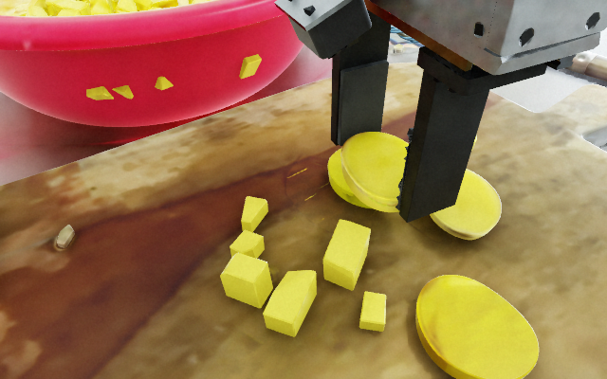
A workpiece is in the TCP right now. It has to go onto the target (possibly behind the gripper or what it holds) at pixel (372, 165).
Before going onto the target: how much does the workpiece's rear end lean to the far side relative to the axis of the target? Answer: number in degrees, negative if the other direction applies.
0.6
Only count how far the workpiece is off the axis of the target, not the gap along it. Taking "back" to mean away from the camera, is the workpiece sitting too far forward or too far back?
too far forward
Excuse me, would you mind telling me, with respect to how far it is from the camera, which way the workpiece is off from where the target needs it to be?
Too near the camera
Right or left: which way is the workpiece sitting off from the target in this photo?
right
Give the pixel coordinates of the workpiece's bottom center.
(382, 177)
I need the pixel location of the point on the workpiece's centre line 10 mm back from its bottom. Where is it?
(384, 162)
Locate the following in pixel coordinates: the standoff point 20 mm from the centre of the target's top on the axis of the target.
(375, 139)
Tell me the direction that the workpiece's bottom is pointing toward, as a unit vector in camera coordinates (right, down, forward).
[0.01, 0.75, 0.66]
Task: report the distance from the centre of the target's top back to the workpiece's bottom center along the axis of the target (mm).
20 mm
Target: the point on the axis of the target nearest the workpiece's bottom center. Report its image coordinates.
(375, 138)
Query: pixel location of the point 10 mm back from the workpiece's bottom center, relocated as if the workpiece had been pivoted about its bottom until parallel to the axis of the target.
(384, 162)
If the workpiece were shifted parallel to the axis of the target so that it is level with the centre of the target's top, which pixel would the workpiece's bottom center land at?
(378, 204)
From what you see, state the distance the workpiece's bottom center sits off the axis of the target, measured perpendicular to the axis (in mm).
35 mm
